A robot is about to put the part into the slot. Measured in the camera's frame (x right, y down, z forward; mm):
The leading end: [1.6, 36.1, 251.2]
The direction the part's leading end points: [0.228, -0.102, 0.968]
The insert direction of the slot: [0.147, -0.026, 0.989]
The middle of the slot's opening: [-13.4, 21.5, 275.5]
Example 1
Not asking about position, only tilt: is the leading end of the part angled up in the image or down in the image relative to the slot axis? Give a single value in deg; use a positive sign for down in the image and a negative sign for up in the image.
-4
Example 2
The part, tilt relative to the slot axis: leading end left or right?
right
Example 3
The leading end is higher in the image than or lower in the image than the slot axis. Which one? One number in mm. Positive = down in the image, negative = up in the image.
14.0
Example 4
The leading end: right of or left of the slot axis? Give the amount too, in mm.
right, 18.4 mm
